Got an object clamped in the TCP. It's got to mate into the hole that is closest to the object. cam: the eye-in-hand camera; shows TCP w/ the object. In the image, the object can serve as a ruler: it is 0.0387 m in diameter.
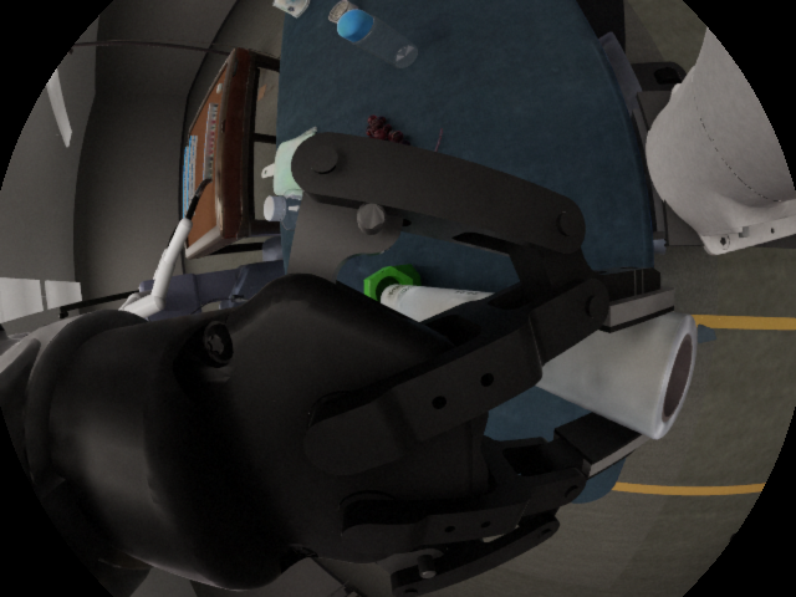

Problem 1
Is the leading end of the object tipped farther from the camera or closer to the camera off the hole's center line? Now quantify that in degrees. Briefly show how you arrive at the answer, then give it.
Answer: If it were straight, the object would be seen about 17° from end-on
It's seen about 17° from end-on
Its tail end leans 17 - 17 = 0°
Answer: 0°

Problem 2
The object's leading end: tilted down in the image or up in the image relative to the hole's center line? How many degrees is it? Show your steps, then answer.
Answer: Leading end at (395, 300)
50 mm back along its center line: (409, 304)
If it were straight, that would be at (409, 303)
The difference has a component of 0.6 px down in the image
At about 0.96 px/mm, that's 0.6 / 0.96 = 0.6 mm
Its tail end leans asin(0.6 / 50) = 1° that way, so its leading end points up in the image
Answer: up, 1°

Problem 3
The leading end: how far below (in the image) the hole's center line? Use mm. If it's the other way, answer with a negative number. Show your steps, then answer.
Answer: Leading end at (395, 300), hole at (391, 292)
Gap along the axis ≈ 0.7 mm
Pushed straight in, it lands at (395, 300)
Its miss has a component of 7.0 px down in the image
Scale that way ≈ 0.83 px/mm
Offset = 7.0 / 0.83 = 8.4 mm
Answer: 8.4

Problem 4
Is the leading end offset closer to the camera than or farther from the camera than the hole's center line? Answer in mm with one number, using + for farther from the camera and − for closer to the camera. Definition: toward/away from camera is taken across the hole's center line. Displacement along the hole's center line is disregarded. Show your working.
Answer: Leading end at (395, 300), hole at (391, 292)
Gap along the axis ≈ 0.7 mm
Pushed straight in, it lands at (395, 300)
Its miss has a component of 5.3 px farther from the camera
Scale that way ≈ 0.79 px/mm
Offset = 5.3 / 0.79 = 6.7 mm
Answer: 6.7
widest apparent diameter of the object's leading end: 32 px
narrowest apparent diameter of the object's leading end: 31 px
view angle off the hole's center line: 16°
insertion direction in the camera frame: [-0.30, -0.06, 0.95]
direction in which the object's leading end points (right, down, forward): [-0.28, -0.07, 0.96]
